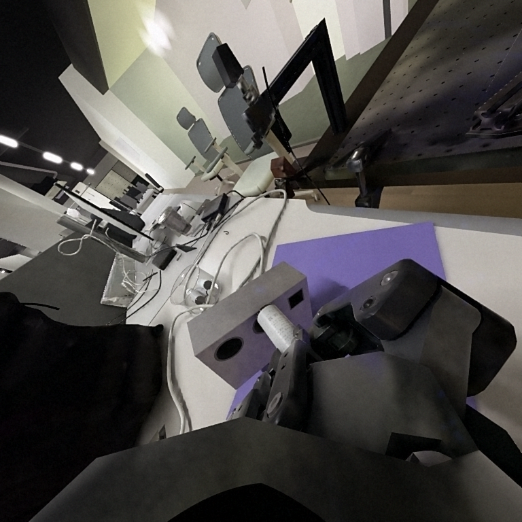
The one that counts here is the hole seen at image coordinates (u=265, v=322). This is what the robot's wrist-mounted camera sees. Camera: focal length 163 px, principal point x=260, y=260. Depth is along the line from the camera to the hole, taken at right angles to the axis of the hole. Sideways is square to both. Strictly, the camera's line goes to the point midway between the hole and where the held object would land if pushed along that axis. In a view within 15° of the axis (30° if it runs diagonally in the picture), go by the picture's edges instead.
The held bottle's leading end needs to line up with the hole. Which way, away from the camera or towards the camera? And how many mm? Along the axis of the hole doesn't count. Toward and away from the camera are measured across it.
21 mm away
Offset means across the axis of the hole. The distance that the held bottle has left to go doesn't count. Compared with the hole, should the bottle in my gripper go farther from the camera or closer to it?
It should go farther from the camera.
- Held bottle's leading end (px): x=265, y=312
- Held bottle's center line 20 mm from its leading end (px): x=276, y=325
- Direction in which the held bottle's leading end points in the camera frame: [-0.51, -0.40, 0.76]
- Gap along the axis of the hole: 6 mm
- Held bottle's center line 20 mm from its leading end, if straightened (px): x=277, y=326
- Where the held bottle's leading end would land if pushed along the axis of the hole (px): x=262, y=308
